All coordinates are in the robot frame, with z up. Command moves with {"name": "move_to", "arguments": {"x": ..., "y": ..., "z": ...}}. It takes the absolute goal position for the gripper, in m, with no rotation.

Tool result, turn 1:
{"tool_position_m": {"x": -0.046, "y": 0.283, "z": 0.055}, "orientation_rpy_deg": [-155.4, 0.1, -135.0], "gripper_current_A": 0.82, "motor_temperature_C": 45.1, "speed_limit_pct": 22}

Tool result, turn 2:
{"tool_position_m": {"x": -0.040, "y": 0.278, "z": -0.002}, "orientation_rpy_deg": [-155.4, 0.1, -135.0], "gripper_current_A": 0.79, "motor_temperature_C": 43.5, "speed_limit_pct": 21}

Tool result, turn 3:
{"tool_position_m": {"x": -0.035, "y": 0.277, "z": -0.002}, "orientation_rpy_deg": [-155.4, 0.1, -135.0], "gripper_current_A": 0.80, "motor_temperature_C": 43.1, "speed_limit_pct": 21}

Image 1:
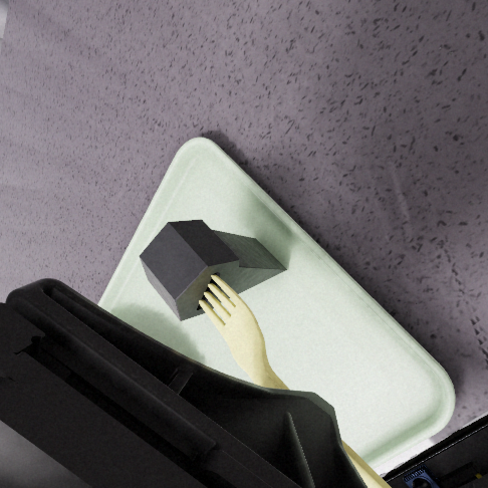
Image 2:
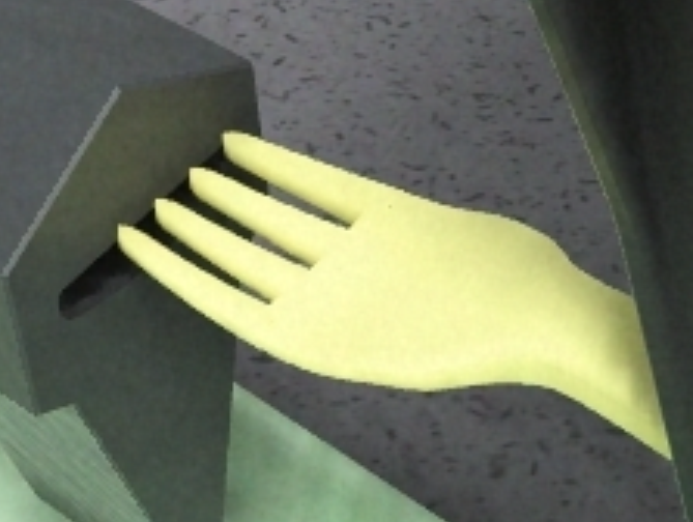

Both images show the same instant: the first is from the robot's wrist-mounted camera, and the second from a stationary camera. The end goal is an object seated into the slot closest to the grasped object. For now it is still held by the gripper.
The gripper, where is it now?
{"x": -0.035, "y": 0.277, "z": -0.002}
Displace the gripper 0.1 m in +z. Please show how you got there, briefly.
Now at {"x": -0.035, "y": 0.277, "z": -0.002}
Move by {"x": 0.000, "y": 0.000, "z": 0.100}
x: -0.035 + 0.000 = -0.035
y: 0.277 + 0.000 = 0.277
z: -0.002 + 0.100 = 0.098
Final answer: {"name": "move_to", "arguments": {"x": -0.035, "y": 0.277, "z": 0.098}}
